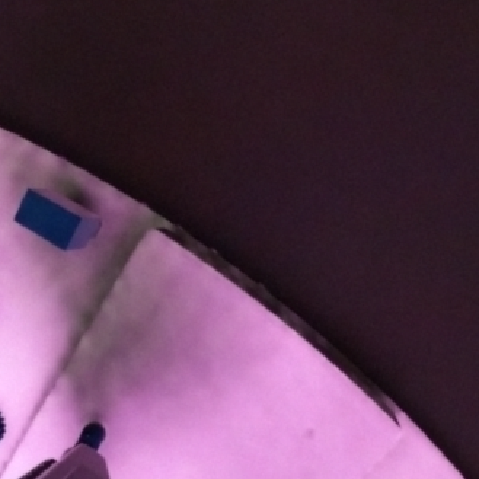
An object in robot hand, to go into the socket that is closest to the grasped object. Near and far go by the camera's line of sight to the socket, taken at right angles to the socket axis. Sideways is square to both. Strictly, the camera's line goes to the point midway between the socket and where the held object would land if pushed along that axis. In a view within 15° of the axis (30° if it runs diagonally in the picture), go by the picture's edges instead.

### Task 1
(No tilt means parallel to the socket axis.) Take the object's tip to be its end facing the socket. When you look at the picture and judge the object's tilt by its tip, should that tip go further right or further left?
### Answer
The tip should go further right.
